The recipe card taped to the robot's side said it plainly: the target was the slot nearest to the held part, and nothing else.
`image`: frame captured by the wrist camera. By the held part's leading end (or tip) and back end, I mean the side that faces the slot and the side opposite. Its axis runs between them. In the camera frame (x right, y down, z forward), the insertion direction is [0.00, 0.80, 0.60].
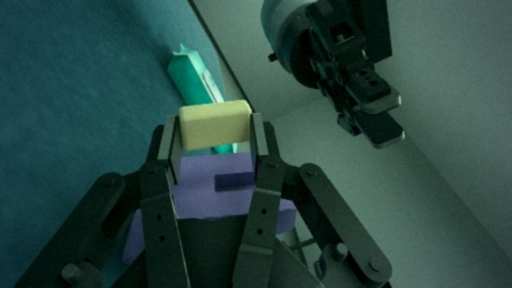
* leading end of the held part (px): (216, 141)
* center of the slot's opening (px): (244, 180)
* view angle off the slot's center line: 45 deg
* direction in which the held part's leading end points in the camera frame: [-0.02, 0.82, 0.57]
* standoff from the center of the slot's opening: 36.2 mm
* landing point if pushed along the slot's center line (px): (220, 180)
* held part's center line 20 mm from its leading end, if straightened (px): (213, 114)
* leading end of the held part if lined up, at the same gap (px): (242, 141)
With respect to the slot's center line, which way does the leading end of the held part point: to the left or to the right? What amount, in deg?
left, 1 deg
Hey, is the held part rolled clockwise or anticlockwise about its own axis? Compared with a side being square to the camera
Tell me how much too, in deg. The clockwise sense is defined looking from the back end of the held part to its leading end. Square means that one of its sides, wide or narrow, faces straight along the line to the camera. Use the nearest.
anticlockwise, 8 deg
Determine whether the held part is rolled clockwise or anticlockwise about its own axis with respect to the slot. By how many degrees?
anticlockwise, 10 deg
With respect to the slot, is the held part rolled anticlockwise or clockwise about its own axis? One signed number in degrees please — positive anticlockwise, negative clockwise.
10
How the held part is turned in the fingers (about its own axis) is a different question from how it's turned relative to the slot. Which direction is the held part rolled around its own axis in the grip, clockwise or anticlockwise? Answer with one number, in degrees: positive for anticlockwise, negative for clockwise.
11
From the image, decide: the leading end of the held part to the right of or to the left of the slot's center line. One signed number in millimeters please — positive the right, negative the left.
-16.8
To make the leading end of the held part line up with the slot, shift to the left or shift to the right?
right
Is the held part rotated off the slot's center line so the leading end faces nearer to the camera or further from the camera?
nearer
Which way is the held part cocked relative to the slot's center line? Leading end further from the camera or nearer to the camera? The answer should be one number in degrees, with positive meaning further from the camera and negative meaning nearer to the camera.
-2
